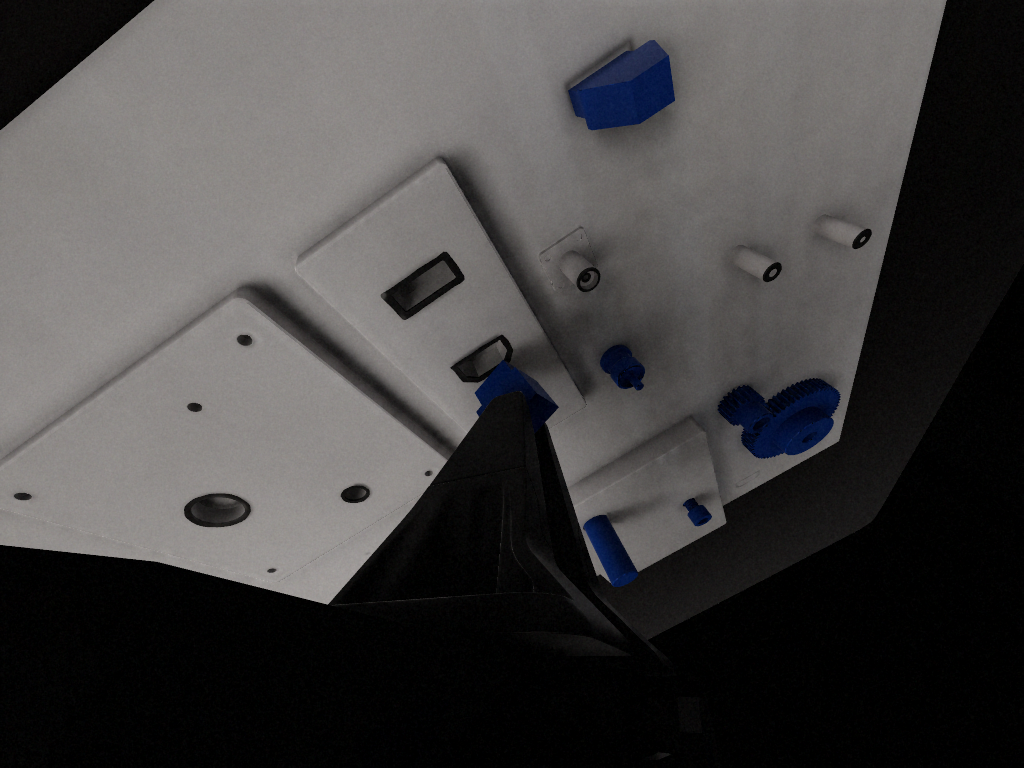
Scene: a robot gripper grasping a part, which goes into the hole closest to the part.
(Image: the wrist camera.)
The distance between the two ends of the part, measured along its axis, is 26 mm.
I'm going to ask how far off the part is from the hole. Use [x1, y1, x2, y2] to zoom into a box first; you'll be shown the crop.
[440, 320, 560, 440]
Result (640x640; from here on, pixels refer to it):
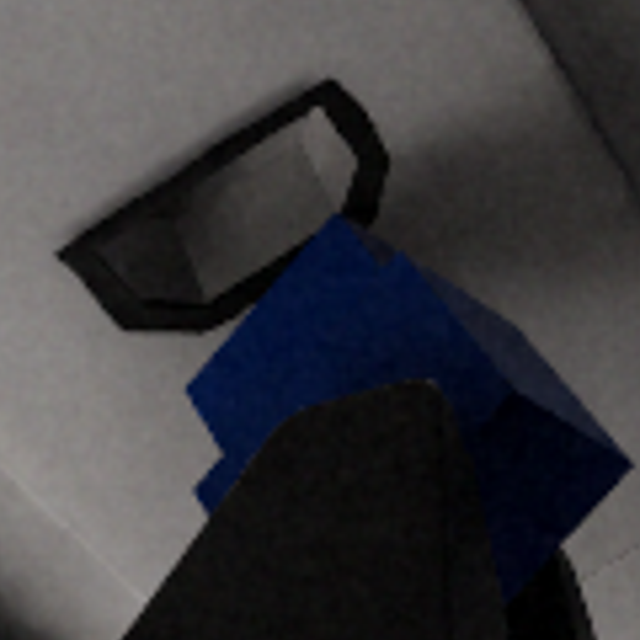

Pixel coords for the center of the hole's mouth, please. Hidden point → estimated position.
(241, 224)

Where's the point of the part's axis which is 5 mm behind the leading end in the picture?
(327, 364)

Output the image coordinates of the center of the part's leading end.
(299, 324)

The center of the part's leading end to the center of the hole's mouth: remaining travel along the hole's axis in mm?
5.9 mm

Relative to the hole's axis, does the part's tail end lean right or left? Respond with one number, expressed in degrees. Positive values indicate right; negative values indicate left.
7

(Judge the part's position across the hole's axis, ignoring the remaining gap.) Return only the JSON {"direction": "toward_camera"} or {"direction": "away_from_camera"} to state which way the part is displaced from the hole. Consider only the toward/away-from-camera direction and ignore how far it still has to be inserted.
{"direction": "away_from_camera"}

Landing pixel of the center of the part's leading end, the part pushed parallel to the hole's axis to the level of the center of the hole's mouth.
(276, 274)

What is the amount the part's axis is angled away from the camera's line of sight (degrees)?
41
